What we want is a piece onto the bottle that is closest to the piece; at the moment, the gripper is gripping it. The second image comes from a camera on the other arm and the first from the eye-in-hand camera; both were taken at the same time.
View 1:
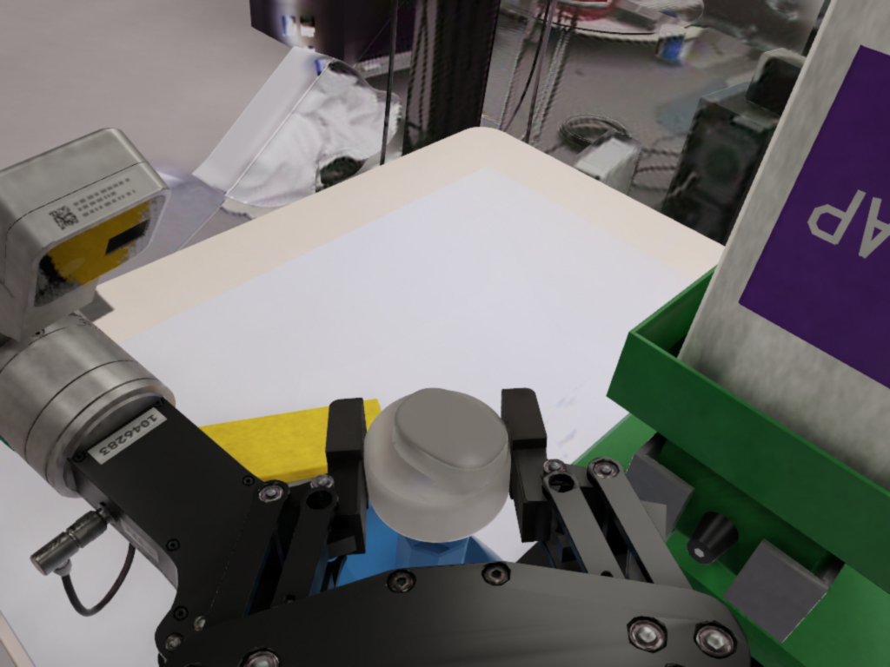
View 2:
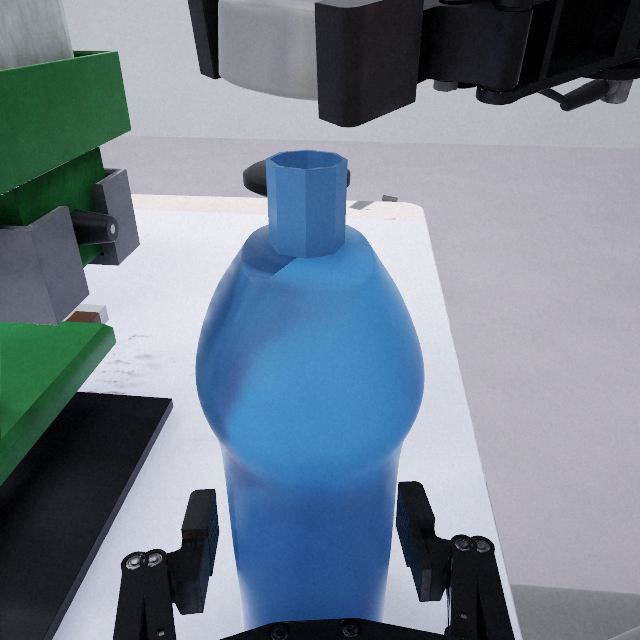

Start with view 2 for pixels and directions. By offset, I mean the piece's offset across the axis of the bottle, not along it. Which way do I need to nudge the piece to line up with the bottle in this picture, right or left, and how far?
Right, 0.8 mm
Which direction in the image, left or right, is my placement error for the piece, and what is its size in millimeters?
Left, 0.8 mm
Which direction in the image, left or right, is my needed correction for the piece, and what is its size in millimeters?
Right, 0.8 mm
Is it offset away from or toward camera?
Toward
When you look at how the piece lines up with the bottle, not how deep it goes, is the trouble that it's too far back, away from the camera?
No
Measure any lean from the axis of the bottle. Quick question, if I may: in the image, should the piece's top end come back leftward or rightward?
It should come back 5° leftward.
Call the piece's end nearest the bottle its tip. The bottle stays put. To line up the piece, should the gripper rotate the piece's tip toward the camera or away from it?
Rotate the tip 4° toward the camera.
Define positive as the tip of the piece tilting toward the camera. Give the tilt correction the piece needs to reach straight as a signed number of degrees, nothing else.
4
